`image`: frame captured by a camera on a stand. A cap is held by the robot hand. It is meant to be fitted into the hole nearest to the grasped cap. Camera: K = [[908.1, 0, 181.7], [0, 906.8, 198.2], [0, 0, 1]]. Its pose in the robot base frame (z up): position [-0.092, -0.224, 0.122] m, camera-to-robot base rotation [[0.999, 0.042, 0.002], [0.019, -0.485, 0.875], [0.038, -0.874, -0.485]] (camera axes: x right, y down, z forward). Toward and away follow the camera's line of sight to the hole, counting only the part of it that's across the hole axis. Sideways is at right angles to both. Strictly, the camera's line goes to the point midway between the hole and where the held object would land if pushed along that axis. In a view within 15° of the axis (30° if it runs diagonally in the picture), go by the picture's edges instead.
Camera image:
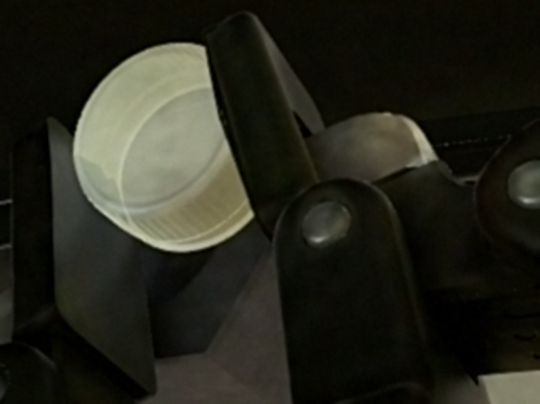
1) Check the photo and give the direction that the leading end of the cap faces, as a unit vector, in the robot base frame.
[0.48, 0.54, -0.70]
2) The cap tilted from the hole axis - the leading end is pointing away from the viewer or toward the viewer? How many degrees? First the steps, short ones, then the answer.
Leading end at (195, 164)
10 mm back along its center line: (162, 135)
If it were straight, that would be at (160, 126)
The difference has a component of 7.2 px toward the viewer
At about 4.88 px/mm, that's 7.2 / 4.88 = 1.5 mm
Its rear end leans asin(1.5 / 10) = 9° that way, so its leading end points away from the viewer
So: Away, 9°
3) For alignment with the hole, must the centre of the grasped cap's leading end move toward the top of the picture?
No
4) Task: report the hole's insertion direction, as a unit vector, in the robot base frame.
[0.52, 0.39, -0.76]
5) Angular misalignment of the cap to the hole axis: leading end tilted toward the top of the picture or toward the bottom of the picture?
Up
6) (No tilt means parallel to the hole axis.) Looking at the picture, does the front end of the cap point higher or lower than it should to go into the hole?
higher
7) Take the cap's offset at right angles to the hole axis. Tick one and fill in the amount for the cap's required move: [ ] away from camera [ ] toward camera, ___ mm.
Away from camera, 4.4 mm
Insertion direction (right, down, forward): [0.50, 0.49, 0.71]
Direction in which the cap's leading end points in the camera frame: [0.46, 0.37, 0.81]
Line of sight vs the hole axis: 45°
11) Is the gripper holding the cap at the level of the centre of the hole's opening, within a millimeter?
No
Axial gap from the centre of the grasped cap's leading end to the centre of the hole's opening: 5.9 mm
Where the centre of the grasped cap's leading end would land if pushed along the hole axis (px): (214, 184)
